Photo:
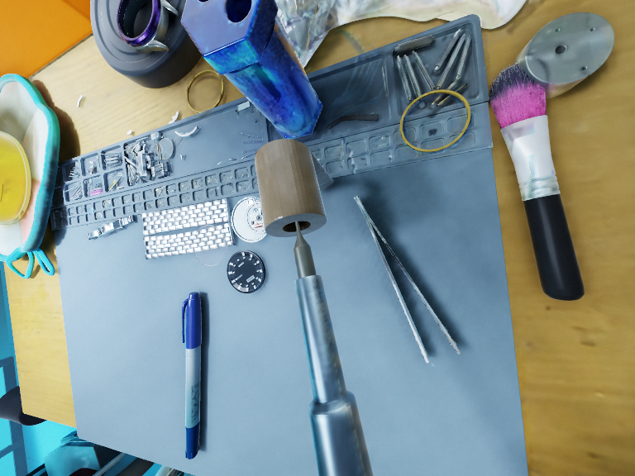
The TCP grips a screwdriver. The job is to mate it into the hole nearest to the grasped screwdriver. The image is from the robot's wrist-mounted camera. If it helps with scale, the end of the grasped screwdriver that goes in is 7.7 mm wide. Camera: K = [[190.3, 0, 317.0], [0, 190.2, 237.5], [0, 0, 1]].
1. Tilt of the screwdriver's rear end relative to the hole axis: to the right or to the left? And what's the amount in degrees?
0°
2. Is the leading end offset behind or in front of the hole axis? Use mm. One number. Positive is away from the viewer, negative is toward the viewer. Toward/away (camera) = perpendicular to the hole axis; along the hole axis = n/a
-9.6
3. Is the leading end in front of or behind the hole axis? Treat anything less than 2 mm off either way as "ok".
in front
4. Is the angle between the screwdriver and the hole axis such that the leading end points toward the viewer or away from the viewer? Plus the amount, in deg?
away, 5°
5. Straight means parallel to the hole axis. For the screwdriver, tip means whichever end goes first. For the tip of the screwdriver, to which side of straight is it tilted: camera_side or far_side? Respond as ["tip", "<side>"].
["tip", "far_side"]
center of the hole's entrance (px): [296, 226]
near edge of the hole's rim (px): [295, 221]
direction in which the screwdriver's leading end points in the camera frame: [-0.21, -0.91, 0.36]
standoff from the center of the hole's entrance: 1.7 mm
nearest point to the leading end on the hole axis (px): [297, 231]
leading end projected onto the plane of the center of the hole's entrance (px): [295, 216]
